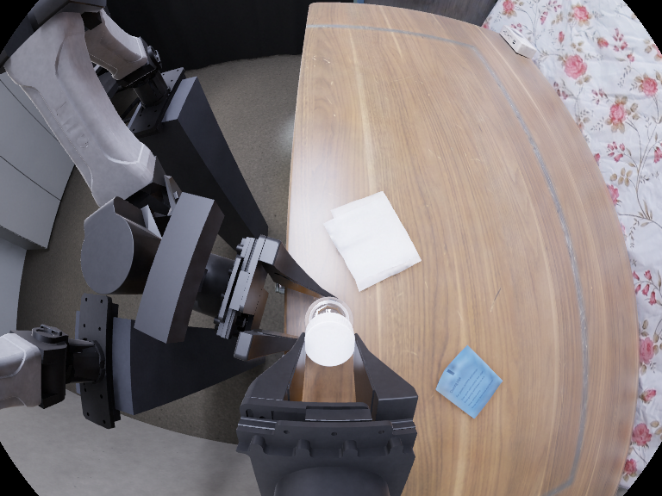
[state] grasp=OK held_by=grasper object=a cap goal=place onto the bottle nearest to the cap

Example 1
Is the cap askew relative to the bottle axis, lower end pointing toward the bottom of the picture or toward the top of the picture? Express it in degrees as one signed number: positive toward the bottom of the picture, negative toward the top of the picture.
-24

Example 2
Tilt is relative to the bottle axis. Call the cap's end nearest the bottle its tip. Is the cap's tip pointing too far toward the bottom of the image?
No

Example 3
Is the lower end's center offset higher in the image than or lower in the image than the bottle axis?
Lower

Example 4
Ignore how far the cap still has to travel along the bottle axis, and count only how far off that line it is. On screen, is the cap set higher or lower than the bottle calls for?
lower
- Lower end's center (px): (329, 334)
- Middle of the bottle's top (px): (329, 319)
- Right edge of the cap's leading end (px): (353, 334)
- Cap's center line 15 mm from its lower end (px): (329, 343)
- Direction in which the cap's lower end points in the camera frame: [-0.01, -0.11, 0.99]

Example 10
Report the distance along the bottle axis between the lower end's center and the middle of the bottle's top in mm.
Unclear when looking along the axis: roughly 5 to 28 mm. A look from the side would settle it.
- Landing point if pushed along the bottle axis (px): (329, 334)
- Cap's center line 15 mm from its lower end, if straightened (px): (329, 334)
